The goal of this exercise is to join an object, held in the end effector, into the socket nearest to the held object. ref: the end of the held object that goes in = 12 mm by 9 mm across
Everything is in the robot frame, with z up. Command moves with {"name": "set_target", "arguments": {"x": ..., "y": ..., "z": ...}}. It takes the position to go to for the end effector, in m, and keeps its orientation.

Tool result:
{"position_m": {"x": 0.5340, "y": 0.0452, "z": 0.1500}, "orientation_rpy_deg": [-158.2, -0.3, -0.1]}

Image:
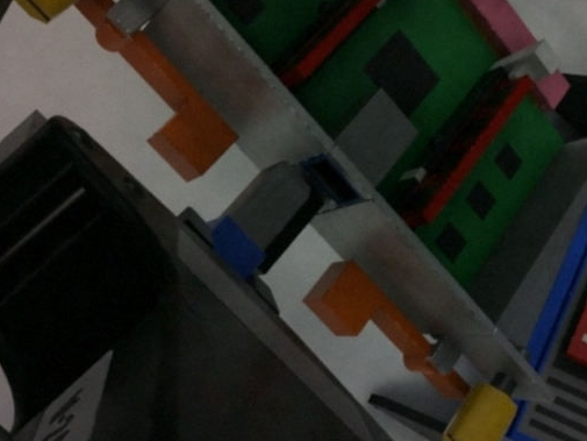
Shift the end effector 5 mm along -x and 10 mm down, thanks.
{"name": "set_target", "arguments": {"x": 0.5290, "y": 0.0452, "z": 0.1400}}
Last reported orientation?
[-158.2, -0.3, -0.1]
